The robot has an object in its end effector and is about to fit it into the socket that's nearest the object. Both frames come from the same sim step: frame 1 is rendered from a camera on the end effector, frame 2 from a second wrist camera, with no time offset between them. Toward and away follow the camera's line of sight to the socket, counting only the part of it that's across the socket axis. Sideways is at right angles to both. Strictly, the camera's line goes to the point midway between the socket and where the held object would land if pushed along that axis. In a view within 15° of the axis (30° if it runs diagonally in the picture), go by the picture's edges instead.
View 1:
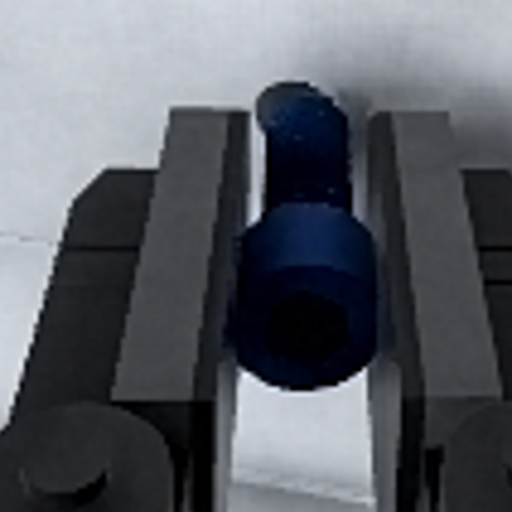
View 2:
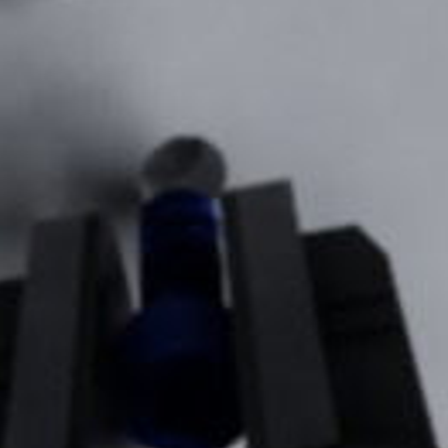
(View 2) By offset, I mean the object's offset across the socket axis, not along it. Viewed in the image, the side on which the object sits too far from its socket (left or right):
Left

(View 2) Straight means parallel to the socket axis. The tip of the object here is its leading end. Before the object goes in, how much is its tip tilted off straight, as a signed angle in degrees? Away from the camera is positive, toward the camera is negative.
-5°

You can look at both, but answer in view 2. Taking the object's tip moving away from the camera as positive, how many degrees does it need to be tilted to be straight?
5°

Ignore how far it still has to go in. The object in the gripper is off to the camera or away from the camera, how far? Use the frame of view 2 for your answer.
Away from the camera, 1.9 mm.

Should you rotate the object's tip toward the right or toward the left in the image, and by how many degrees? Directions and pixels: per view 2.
Toward the left, 15°
